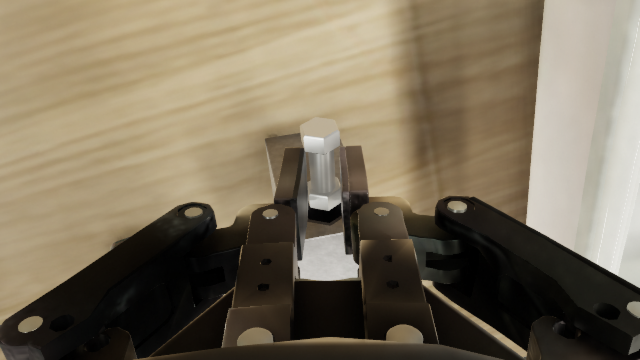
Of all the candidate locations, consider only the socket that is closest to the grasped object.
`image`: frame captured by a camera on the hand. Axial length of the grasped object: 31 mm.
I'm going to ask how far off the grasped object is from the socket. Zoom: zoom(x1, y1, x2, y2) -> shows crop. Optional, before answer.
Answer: zoom(240, 90, 440, 290)
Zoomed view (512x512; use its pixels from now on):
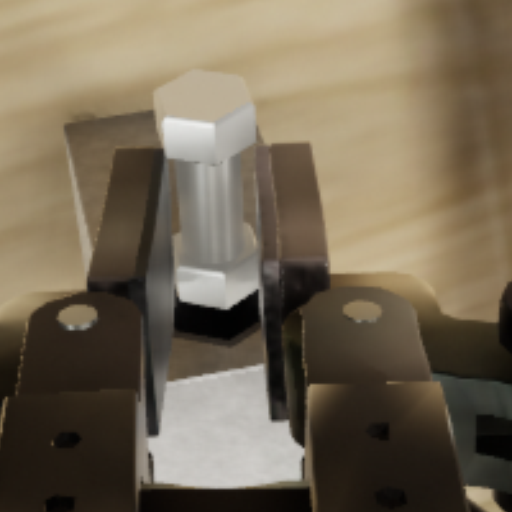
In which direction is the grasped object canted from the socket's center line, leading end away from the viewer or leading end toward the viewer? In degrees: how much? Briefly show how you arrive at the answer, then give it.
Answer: If it were straight, the grasped object would be seen about 50° from end-on
It's seen about 49° from end-on
Its rear end leans 50 - 49 = 1° toward the viewer, so its leading end points away from the viewer
Final answer: 1° away
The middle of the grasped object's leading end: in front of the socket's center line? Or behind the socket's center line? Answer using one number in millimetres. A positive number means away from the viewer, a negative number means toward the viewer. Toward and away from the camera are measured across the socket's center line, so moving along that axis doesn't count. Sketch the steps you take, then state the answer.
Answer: Leading end at (216, 280), socket at (217, 304)
Gap along the axis ≈ 10.2 mm
Pushed straight in, it lands at (221, 335)
Its miss has a component of 30.7 px toward the viewer
Scale that way ≈ 4.56 px/mm
Offset = 30.7 / 4.56 = 6.7 mm
Final answer: -6.7
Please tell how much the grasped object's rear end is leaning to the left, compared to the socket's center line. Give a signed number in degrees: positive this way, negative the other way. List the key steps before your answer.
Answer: Leading end at (216, 280)
30 mm back along its center line: (203, 102)
If it were straight, that would be at (202, 100)
The difference has a component of 0.6 px to the right
At about 7.89 px/mm, that's 0.6 / 7.89 = 0.1 mm
Its rear end leans asin(0.1 / 30) = 0° that way
Final answer: 0
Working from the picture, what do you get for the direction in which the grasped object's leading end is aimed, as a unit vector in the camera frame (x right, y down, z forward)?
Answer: [0.06, 0.77, 0.63]
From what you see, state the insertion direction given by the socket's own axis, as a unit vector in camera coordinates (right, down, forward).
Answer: [0.06, 0.79, 0.62]
